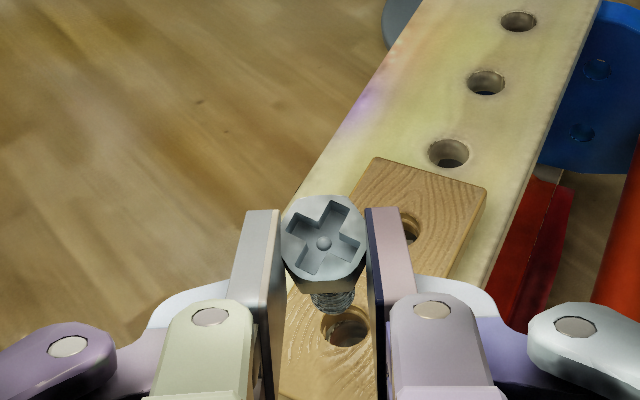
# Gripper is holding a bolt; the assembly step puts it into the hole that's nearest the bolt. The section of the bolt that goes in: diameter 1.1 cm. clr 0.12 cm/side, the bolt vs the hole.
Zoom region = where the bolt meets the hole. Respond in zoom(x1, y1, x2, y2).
zoom(230, 140, 490, 400)
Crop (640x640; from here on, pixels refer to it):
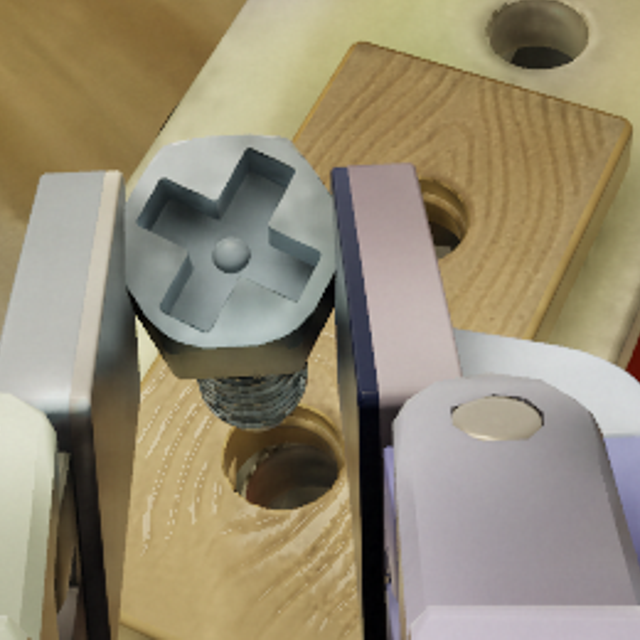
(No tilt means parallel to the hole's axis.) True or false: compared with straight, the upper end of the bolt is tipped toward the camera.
True
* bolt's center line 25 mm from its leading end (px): (244, 329)
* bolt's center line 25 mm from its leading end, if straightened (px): (231, 256)
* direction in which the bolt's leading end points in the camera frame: [0.06, 0.38, 0.92]
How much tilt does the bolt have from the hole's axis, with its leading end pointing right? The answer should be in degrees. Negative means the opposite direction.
-0.1
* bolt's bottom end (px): (256, 395)
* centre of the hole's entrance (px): (283, 454)
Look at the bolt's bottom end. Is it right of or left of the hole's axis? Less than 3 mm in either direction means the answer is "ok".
ok
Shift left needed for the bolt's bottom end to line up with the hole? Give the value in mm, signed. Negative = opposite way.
-1.8
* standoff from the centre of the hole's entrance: 13.2 mm
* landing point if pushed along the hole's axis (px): (267, 457)
